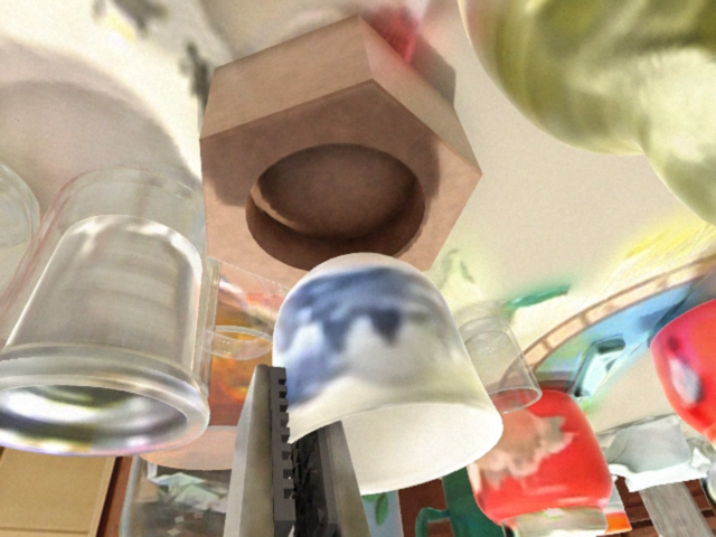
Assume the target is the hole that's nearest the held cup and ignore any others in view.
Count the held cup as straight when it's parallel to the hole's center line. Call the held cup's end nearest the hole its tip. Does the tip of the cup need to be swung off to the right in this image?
Yes.

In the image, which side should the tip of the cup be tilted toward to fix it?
Right

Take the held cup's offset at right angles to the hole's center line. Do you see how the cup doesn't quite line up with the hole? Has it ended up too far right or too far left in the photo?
It's ended up too far right.

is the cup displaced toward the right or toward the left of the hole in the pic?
toward the right

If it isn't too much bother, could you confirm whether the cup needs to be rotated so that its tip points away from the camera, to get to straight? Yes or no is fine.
No

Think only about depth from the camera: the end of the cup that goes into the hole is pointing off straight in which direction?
Away from the camera

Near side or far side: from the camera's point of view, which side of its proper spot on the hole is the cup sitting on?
Far side

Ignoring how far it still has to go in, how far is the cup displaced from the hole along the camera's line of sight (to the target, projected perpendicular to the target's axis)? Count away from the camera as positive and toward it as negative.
+18 mm

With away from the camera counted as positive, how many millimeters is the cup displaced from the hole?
18 mm
